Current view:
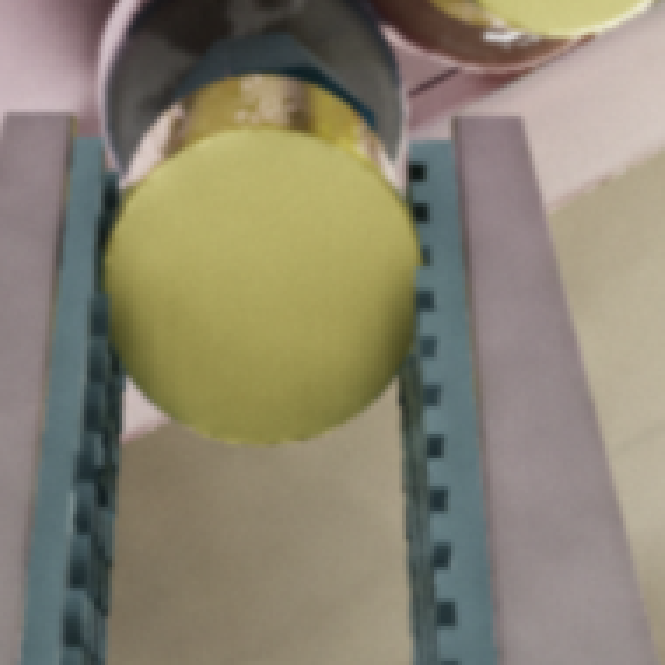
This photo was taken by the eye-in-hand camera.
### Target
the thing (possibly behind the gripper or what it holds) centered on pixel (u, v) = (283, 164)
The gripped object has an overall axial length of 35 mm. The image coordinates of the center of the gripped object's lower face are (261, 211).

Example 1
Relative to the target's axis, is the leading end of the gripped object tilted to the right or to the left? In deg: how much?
Right, 3°
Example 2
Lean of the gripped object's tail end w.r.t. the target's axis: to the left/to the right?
Left
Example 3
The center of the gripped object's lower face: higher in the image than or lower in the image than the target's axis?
Lower
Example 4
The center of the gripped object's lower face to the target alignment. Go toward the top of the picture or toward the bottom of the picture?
Up
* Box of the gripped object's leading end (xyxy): [123, 74, 397, 347]
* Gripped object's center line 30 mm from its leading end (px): (263, 274)
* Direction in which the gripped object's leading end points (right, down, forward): [-0.06, -0.03, 1.00]
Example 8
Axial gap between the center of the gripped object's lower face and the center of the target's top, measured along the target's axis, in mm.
Can't tell exactly from nearly end-on: roughly 0 to 21 mm. A side view would settle it.
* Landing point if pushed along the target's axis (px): (254, 195)
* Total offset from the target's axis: 3.3 mm
